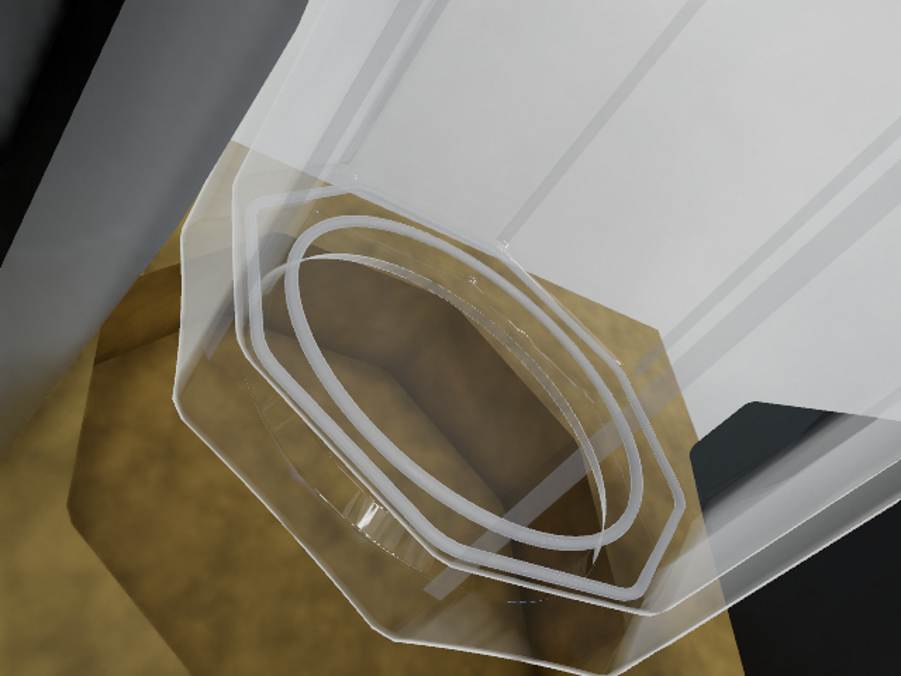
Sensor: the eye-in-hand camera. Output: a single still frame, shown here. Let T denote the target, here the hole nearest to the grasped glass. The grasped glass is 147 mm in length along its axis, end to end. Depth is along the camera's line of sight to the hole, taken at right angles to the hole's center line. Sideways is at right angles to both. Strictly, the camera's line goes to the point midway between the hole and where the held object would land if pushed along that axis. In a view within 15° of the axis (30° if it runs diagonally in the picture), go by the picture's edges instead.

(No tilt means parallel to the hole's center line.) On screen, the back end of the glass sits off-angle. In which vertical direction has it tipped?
Up

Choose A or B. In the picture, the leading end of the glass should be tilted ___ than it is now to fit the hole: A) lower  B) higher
B

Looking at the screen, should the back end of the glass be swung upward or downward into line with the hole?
downward

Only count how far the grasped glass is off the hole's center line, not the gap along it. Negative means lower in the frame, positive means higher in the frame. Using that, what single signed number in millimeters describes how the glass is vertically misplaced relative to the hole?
+1.0 mm

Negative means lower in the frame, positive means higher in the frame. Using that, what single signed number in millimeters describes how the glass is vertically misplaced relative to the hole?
+1.0 mm

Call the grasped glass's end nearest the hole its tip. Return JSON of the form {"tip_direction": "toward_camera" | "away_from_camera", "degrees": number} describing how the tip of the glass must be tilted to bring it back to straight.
{"tip_direction": "away_from_camera", "degrees": 7}

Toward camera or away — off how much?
5.6 mm away from the camera.

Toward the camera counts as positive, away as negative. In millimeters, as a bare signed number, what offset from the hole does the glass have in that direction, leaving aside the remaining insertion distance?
-5.6
